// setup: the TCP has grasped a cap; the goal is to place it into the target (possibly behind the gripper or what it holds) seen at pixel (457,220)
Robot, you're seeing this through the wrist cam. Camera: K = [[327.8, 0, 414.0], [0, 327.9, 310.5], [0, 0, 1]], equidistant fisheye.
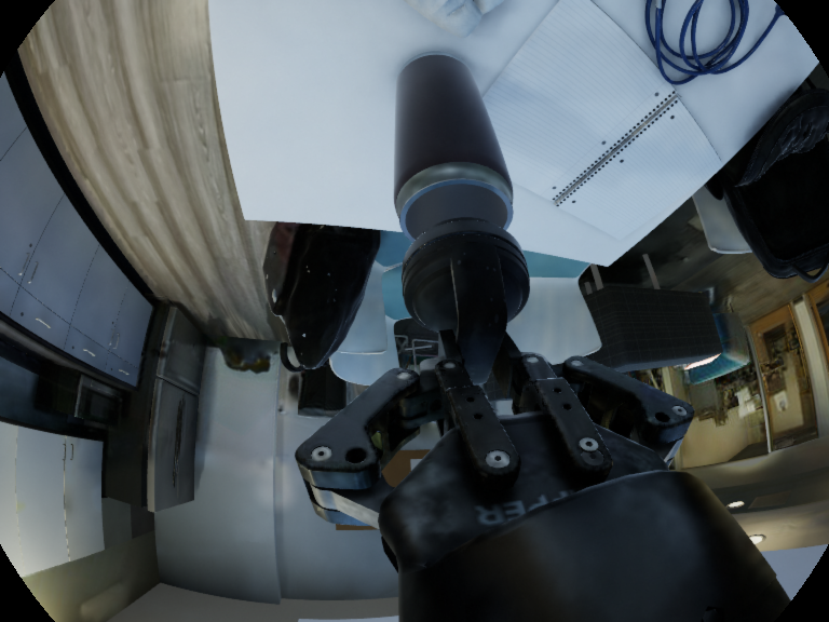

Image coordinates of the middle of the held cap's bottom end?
[462, 261]
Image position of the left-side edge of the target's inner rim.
[406, 227]
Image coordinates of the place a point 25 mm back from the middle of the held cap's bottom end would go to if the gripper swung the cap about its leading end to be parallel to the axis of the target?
[466, 295]
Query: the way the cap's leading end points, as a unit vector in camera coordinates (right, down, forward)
[0.01, -0.78, 0.62]
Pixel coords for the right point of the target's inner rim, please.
[508, 215]
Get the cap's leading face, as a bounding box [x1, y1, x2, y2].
[408, 217, 515, 296]
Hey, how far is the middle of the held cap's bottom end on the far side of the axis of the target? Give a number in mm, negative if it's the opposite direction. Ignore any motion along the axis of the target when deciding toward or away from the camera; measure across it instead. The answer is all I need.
5.5
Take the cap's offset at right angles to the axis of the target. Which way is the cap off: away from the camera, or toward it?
away
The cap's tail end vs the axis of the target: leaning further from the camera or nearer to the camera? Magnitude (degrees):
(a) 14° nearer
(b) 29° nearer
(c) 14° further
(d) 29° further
a
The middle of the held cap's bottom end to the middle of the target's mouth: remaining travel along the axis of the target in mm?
29.6 mm
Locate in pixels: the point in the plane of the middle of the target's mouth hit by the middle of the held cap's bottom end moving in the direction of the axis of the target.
[458, 225]
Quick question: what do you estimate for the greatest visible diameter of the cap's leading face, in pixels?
107
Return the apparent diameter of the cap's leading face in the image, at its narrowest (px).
79
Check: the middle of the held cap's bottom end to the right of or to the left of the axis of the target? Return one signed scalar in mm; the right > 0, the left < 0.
0.3
